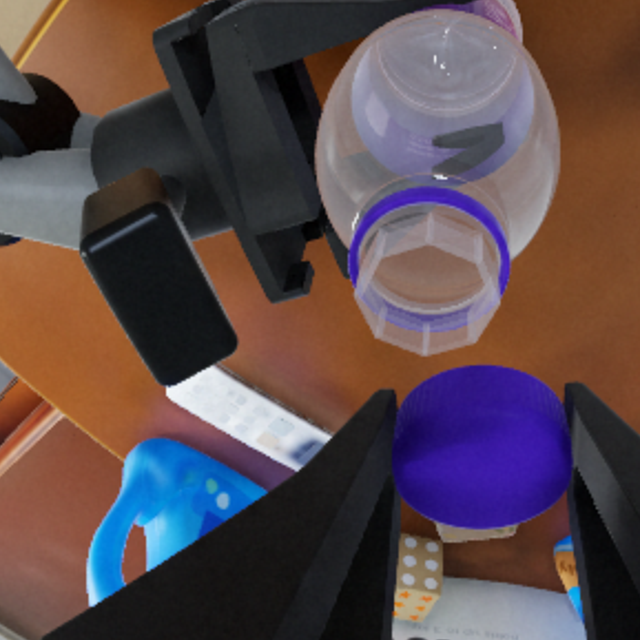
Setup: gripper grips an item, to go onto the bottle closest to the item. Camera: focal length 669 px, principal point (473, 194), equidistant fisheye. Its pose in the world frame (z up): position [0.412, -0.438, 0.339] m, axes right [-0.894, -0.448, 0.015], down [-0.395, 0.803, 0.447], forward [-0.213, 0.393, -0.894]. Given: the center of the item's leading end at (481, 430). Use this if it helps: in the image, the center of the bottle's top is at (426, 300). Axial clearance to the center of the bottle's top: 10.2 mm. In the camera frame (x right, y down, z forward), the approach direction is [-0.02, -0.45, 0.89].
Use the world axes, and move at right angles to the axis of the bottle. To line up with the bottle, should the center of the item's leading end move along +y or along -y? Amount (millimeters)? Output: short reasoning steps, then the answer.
Move right ≈ -9.4 mm, along [-0.91, -0.42, 0.00]
Move farther from the camera ≈ -20.3 mm, along [-0.42, 0.91, 0.00]
y: -9.4 × -0.42 + -20.3 × 0.91 = -14.5 mm
Answer: 14.5 mm -y

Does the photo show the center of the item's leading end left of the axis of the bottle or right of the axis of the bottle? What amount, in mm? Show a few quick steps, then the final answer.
Leading end at (481, 430), bottle at (426, 300)
Gap along the axis ≈ 10.2 mm
Pushed straight on, it lands at (479, 390)
Its miss has a component of 54.1 px right
Scale that way ≈ 5.73 px/mm
Offset = 54.1 / 5.73 = 9.4 mm
Answer: 9.4 mm right

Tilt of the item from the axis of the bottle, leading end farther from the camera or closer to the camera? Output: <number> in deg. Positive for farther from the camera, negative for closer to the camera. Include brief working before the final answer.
If it were straight, the item would be seen about 47° from end-on
It's seen about 44° from end-on
Its rear end leans 47 - 44 = 3° closer to the camera, so its leading end points farther from the camera
Answer: 3

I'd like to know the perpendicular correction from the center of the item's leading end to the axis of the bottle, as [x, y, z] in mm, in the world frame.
[17.1, -14.3, 0.0]

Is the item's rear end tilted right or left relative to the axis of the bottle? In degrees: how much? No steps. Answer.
0°

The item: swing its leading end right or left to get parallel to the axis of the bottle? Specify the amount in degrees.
0°

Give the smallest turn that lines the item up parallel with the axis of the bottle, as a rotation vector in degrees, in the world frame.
[-3, -1, 0]

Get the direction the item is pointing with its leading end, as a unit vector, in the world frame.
[-0.02, 0.04, -1.00]

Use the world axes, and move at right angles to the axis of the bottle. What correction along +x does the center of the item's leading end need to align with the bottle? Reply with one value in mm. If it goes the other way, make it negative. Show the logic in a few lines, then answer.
Move right ≈ -9.4 mm, along [-0.91, -0.42, 0.00]
Move farther from the camera ≈ -20.3 mm, along [-0.42, 0.91, 0.00]
x: -9.4 × -0.91 + -20.3 × -0.42 = 17.1 mm
Answer: 17.1

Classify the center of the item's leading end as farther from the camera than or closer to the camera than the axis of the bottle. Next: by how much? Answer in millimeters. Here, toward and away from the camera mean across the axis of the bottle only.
20.3 mm farther

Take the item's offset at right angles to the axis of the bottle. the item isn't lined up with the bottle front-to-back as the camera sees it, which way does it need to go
forward, toward the camera
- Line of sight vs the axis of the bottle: 36°
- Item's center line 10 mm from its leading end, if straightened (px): (482, 474)
